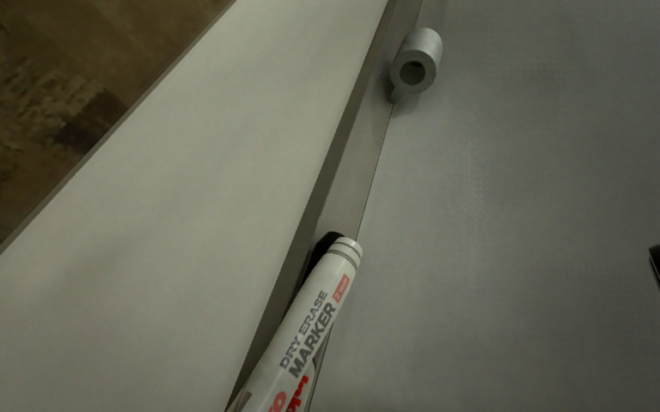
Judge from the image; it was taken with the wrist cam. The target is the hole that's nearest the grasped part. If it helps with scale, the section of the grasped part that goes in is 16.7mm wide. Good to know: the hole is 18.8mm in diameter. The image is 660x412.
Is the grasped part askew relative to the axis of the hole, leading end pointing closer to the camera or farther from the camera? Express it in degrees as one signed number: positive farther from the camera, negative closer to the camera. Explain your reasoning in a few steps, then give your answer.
If it were straight, the grasped part would be seen about 62° from end-on
It's seen about 58° from end-on
Its back end leans 62 - 58 = 4° closer to the camera, so its leading end points farther from the camera
=> 4
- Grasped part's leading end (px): (349, 246)
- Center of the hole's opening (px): (412, 73)
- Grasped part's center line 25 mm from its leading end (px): (322, 294)
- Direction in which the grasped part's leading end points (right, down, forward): [0.46, -0.66, 0.60]
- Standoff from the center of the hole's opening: 156.3 mm
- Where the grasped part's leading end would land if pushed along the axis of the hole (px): (412, 73)
